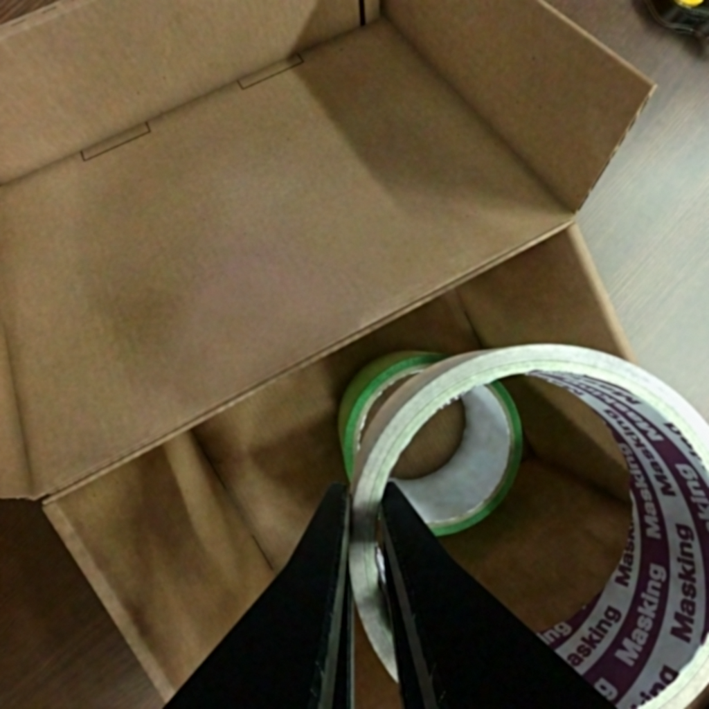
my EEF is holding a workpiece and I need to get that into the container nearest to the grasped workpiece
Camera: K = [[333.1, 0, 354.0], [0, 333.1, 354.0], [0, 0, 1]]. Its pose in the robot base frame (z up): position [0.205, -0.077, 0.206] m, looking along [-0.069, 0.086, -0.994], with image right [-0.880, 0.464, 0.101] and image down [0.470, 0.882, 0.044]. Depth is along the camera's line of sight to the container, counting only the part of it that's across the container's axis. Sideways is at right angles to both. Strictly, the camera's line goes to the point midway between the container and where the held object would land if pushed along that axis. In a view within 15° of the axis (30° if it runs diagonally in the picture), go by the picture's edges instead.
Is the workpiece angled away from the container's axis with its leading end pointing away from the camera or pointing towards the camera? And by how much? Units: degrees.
7° away
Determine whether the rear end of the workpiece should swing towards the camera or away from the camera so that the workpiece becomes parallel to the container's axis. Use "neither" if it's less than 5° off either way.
Away
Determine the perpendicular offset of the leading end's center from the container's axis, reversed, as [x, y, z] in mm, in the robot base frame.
[26.2, 2.1, 0.0]
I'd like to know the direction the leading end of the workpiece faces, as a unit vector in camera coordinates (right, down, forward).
[0.00, 0.04, 1.00]
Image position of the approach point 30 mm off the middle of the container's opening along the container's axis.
(450, 595)
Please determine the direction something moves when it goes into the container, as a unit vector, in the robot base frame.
[0.00, 0.00, -1.00]
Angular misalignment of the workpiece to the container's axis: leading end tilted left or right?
Right
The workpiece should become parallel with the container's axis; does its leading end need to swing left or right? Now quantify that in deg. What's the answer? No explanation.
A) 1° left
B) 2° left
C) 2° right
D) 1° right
B
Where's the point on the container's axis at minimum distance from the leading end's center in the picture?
(427, 551)
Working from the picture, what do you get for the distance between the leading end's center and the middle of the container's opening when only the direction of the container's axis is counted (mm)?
13
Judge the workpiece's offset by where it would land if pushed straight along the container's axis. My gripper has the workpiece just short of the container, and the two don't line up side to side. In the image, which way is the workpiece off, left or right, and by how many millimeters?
Right, 26 mm
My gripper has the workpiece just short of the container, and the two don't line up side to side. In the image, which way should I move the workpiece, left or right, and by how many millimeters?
Left, 26 mm
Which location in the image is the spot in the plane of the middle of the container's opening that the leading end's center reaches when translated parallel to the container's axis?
(480, 482)
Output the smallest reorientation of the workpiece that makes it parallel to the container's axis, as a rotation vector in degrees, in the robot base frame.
[-7, -3, 0]
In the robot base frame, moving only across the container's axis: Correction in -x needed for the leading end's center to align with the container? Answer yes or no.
No
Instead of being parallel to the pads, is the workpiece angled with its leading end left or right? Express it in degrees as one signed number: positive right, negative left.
0
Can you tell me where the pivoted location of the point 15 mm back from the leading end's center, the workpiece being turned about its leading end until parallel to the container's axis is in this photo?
(532, 529)
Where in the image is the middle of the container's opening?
(415, 526)
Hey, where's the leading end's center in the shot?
(501, 501)
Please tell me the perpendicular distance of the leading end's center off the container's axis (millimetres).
26
